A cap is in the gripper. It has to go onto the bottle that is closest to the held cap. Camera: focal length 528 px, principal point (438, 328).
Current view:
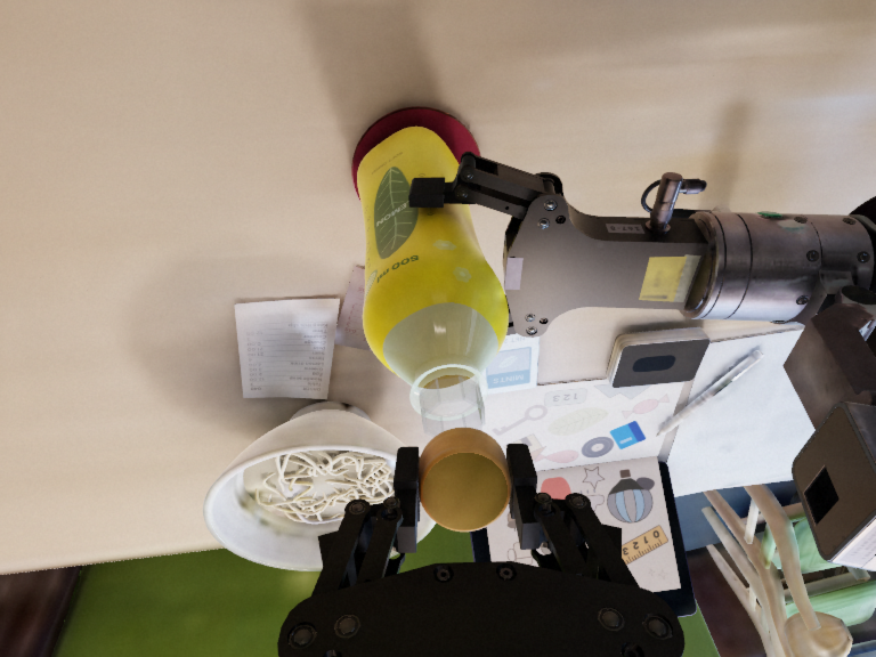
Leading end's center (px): (462, 468)
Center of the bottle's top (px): (454, 420)
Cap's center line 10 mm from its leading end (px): (464, 482)
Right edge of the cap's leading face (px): (506, 461)
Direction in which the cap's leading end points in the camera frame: [-0.01, -0.21, 0.98]
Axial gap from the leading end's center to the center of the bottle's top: 21 mm
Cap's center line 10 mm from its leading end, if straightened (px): (467, 493)
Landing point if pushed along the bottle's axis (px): (454, 421)

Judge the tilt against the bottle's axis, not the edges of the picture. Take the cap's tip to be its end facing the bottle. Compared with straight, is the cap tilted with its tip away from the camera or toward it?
It's tilted with its tip away from the camera.

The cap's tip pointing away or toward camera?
away
